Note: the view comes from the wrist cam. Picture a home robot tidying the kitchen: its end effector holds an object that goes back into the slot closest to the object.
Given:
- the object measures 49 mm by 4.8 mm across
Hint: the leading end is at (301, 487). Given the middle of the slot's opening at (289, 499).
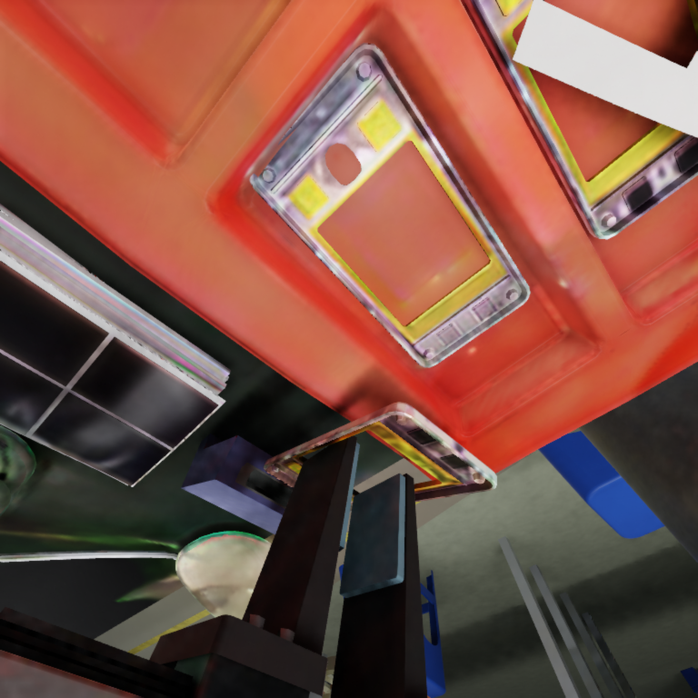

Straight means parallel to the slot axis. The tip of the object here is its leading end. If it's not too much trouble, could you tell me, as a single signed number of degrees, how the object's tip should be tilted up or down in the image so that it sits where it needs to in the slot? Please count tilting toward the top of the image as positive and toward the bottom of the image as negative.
+3°
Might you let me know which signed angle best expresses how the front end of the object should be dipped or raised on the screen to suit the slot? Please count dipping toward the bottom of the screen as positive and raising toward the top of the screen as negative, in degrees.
-3°
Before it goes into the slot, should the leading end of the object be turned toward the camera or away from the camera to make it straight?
toward
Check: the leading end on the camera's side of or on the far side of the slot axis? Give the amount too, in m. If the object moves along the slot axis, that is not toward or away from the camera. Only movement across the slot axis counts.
camera's side, 0.0016 m
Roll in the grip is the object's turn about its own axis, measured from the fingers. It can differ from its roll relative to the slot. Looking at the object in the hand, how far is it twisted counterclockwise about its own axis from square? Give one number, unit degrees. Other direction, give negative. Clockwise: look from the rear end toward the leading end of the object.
0
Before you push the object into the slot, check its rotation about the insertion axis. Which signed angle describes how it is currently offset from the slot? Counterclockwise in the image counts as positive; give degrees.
-3°
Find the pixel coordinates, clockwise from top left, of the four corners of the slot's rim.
(253, 467), (328, 511), (323, 527), (245, 485)
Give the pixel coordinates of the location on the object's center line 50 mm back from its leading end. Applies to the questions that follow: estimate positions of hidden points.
(364, 470)
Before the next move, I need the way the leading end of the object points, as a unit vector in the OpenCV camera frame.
[-0.60, 0.42, 0.68]
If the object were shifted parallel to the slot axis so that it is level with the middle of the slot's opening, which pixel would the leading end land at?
(286, 490)
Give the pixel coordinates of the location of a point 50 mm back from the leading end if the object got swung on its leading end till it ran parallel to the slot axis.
(373, 476)
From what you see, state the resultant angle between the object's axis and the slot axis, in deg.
6°
